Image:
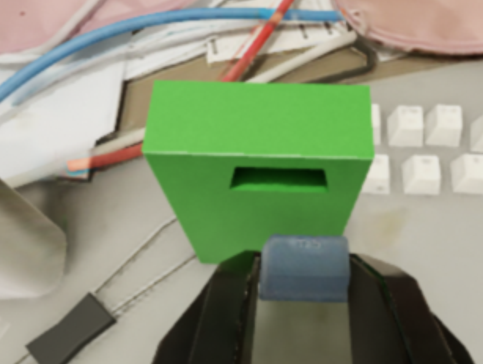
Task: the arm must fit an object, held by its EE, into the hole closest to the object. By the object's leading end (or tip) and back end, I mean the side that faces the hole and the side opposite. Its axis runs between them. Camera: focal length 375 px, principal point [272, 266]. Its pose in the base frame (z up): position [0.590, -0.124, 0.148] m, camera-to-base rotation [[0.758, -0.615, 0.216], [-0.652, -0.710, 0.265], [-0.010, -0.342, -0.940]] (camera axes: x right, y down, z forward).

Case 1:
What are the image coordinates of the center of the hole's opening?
[279, 180]

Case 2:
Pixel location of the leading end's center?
[307, 241]

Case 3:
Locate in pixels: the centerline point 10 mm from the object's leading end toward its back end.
[307, 269]

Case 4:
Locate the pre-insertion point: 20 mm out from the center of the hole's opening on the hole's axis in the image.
[277, 243]

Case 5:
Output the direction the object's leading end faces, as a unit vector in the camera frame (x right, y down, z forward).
[0.03, -0.85, 0.53]

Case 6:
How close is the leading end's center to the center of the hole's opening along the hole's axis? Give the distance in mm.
15.0 mm

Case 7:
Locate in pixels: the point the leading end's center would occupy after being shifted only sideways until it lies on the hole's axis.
[277, 226]

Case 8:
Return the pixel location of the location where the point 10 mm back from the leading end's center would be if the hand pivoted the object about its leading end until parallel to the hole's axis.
[306, 272]

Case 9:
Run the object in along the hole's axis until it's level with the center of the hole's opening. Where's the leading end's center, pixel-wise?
[307, 197]

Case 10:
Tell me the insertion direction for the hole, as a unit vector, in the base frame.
[0.68, 0.73, 0.00]

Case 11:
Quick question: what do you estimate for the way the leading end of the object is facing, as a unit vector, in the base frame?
[0.66, 0.73, -0.21]

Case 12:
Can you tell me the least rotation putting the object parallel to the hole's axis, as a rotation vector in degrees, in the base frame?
[9, -8, -1]

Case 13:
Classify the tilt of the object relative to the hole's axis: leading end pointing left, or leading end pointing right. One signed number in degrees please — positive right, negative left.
-1

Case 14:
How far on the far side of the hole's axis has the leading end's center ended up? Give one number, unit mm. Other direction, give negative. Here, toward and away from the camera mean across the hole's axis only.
9.5

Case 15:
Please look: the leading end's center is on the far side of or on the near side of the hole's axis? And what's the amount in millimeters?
far side, 9.5 mm

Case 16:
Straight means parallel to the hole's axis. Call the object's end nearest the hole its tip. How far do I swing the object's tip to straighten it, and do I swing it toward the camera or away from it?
12°, toward the camera

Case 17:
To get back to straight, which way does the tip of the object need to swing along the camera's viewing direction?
Toward the camera
